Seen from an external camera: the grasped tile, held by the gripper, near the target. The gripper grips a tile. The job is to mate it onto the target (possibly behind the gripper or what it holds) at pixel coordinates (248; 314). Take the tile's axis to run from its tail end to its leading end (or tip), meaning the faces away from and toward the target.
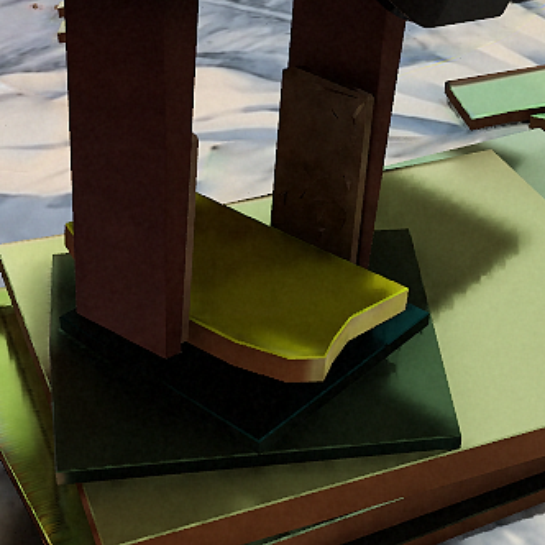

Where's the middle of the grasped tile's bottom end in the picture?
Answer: [232, 291]
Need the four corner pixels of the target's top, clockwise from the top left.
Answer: [56, 316], [240, 211], [430, 312], [258, 444]
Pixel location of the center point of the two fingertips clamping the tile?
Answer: [231, 288]
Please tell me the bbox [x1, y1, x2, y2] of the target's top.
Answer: [56, 211, 430, 444]
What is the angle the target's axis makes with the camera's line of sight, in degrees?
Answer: 51°
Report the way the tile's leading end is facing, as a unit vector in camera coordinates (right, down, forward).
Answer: [-0.17, 0.90, 0.39]
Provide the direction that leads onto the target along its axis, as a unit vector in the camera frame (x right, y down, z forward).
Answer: [-0.10, 0.80, 0.60]
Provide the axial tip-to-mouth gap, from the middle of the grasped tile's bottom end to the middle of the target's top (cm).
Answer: 1.2 cm
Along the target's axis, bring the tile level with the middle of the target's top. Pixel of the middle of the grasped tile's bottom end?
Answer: [234, 339]
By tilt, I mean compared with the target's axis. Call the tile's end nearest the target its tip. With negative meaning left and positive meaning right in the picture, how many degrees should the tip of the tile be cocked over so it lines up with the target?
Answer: 7°
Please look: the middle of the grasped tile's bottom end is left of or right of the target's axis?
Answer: left
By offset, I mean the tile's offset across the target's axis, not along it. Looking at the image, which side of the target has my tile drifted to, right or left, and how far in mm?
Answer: Left, 3 mm
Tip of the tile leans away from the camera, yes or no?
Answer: No
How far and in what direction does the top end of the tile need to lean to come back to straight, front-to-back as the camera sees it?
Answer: 12° toward the camera
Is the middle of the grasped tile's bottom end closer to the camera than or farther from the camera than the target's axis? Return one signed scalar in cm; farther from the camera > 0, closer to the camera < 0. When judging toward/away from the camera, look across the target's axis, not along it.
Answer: -0.8
